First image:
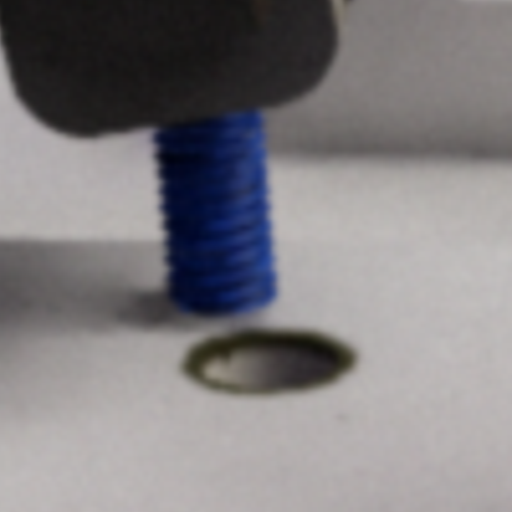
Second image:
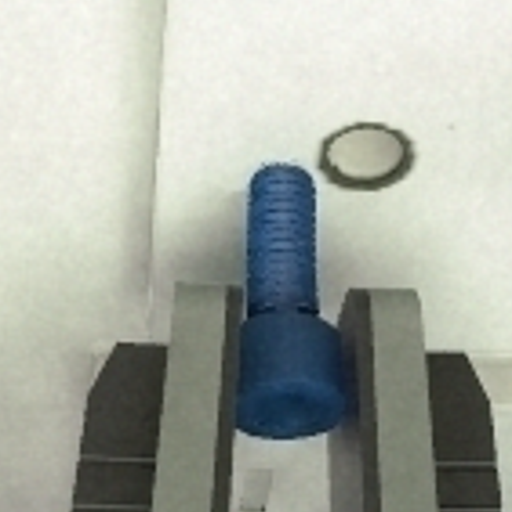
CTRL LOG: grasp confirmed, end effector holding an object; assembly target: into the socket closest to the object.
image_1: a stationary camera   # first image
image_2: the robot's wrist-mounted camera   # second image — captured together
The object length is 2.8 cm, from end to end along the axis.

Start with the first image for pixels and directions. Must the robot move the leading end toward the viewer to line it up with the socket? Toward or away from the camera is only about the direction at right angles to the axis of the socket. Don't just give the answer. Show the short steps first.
The first image: leading end at (223, 298), socket at (268, 360)
The second image: leading end at (282, 183), socket at (365, 157)
Let g be the gap along the axis, d the offset away from the first image's camera, and s the offset to the right in the first image
s ≈ -3.1 mm
In the first image it looks 4.6 mm out along the axis: 0.92 g + 0.4 d = 4.6
In the second image it looks -9.9 mm across the axis (right is positive): -1.0 d + 0.05 s = -9.9
Solving: g = 0.8 mm, d = 9.7 mm
So: Yes

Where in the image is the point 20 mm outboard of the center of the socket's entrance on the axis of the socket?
(260, 82)

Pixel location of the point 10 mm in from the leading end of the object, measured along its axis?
(209, 169)

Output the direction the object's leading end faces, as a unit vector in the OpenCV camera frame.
[0.11, 0.91, 0.41]

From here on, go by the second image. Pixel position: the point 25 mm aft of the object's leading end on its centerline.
(286, 385)

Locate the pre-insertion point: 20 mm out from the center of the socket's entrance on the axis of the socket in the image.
(376, 305)

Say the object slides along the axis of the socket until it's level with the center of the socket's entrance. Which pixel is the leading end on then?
(282, 178)

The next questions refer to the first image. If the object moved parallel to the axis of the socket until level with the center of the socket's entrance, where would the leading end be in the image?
(223, 308)
